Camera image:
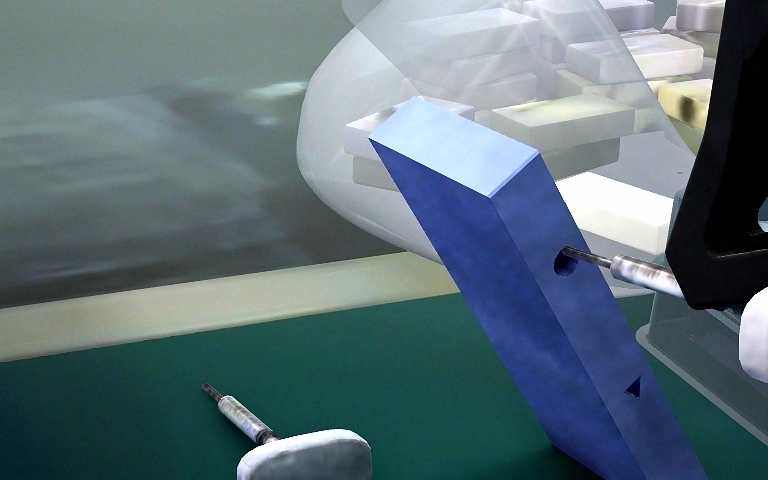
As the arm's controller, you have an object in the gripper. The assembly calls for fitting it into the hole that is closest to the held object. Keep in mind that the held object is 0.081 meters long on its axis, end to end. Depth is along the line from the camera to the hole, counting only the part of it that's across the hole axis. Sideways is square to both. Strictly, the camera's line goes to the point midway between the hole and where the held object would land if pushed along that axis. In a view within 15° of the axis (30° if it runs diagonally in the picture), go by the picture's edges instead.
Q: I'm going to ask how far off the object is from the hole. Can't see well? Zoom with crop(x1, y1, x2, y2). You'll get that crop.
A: crop(510, 180, 670, 340)
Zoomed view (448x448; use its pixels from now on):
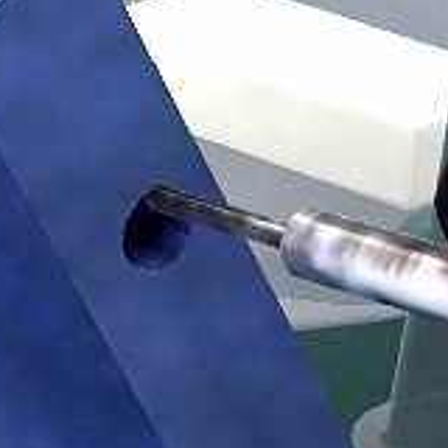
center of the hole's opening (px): [158, 229]
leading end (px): [154, 196]
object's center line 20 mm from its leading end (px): [316, 245]
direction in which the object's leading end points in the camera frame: [-0.54, -0.19, 0.82]
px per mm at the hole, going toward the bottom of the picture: 11.9
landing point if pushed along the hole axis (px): [129, 184]
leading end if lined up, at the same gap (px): [182, 242]
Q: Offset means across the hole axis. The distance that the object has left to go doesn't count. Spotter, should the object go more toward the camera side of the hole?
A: No
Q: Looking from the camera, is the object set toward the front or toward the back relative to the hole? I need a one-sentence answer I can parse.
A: It is set toward the front.
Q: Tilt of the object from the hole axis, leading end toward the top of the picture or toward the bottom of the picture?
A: down
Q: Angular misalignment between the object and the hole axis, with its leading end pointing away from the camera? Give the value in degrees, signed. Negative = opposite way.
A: 4
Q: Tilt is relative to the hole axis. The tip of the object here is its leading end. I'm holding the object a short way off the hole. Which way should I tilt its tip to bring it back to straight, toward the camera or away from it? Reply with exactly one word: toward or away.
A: toward
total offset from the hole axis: 5.9 mm
